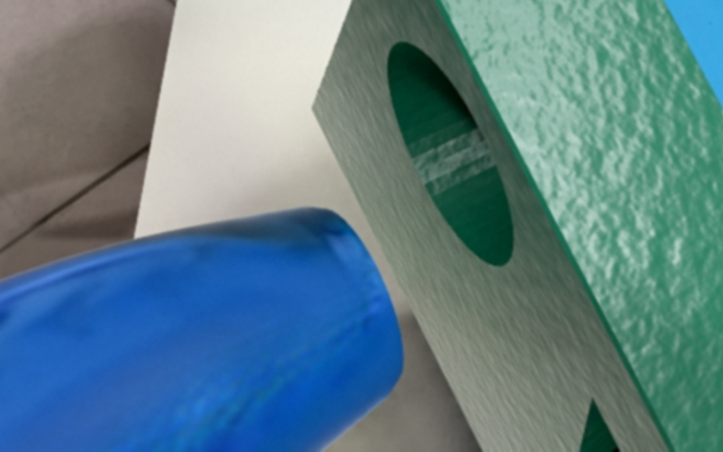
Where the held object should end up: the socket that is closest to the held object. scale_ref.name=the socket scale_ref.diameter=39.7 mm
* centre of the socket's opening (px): (446, 156)
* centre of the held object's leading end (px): (360, 293)
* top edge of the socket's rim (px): (391, 47)
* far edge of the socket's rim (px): (418, 174)
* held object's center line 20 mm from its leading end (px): (231, 352)
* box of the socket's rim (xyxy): [387, 41, 513, 266]
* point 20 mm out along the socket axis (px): (333, 210)
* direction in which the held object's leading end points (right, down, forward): [0.80, -0.30, 0.53]
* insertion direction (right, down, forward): [0.83, -0.40, 0.38]
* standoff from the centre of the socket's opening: 22.3 mm
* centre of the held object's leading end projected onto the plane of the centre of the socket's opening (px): (486, 227)
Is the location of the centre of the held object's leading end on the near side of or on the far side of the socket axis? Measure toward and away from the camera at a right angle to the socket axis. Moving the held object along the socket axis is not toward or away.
near side
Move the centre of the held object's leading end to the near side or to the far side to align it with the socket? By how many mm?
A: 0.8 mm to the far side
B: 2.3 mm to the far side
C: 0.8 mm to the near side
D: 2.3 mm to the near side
B
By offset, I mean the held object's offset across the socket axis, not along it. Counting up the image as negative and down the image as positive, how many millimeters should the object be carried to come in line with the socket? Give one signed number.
-13.1 mm
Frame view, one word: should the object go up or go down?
up
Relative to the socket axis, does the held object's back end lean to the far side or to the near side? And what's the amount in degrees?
10° to the near side
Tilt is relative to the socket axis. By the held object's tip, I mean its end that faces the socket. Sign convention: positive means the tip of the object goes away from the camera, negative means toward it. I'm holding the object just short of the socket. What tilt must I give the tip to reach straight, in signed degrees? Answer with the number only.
-10
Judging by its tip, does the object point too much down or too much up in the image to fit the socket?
down
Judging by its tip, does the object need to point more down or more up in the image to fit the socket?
up
